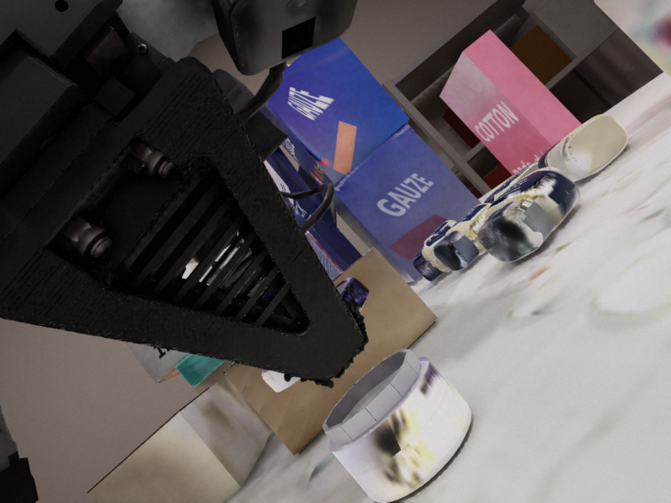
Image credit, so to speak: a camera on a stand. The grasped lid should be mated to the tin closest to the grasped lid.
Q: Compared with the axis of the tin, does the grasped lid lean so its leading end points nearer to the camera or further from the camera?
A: further
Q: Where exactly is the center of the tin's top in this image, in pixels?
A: [365, 387]
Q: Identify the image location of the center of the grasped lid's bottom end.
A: [322, 339]
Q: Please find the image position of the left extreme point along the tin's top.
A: [321, 429]
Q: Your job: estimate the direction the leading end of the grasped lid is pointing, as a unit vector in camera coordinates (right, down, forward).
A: [0.73, 0.69, 0.05]
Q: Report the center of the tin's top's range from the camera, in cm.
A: 13.9 cm
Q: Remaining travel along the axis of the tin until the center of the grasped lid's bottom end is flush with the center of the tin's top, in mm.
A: 19.5 mm
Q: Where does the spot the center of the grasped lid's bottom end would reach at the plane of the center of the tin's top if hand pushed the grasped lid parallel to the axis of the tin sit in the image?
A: [364, 387]
